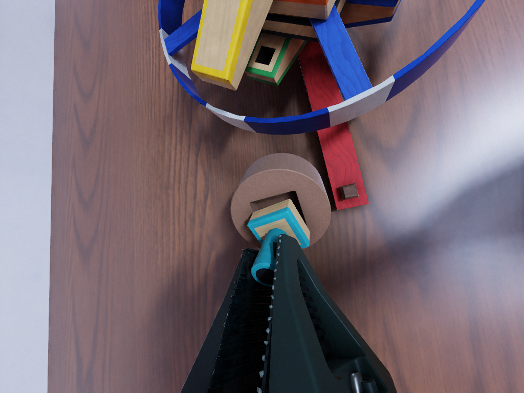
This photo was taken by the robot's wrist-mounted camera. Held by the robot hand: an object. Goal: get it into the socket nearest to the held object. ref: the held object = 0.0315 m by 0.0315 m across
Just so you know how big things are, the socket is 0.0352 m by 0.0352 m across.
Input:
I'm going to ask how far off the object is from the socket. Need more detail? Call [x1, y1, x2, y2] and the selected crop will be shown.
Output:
[200, 180, 340, 320]
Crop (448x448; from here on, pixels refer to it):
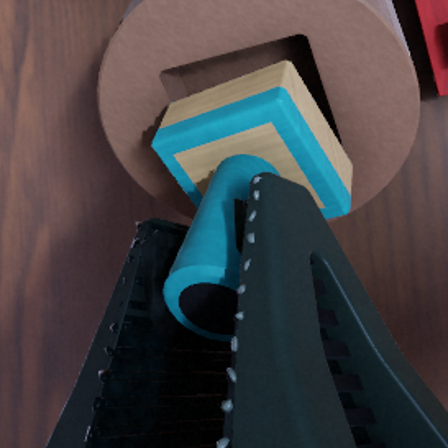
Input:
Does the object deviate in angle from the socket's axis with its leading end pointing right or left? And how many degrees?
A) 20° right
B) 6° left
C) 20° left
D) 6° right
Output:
D
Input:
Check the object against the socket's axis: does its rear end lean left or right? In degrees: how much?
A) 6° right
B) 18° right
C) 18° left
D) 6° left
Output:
D
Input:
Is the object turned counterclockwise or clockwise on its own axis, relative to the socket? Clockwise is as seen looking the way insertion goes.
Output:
counterclockwise
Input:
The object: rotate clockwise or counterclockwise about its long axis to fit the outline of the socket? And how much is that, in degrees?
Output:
11° clockwise
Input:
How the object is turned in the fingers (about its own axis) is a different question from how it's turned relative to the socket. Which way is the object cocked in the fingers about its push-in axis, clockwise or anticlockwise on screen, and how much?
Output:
clockwise, 6°
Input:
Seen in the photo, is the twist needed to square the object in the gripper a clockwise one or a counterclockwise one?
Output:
It's a counterclockwise twist.
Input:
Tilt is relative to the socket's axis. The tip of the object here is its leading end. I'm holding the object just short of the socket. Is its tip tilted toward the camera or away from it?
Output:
Toward the camera.
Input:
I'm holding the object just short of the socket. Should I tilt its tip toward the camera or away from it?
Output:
Away from the camera.
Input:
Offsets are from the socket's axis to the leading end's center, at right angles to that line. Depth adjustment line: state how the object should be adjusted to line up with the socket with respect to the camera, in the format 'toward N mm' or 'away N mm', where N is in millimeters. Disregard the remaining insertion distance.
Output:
toward 1 mm
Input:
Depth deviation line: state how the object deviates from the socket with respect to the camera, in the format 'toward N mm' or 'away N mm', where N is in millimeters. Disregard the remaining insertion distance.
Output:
away 1 mm
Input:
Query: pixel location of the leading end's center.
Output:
[260, 133]
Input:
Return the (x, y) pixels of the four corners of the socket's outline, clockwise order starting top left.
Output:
[156, 71], [305, 32], [347, 158], [209, 187]
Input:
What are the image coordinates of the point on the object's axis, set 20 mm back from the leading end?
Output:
[244, 195]
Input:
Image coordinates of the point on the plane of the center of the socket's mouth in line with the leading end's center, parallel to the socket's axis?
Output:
[261, 119]
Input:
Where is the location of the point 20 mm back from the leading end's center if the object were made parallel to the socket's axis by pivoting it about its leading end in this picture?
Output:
[256, 191]
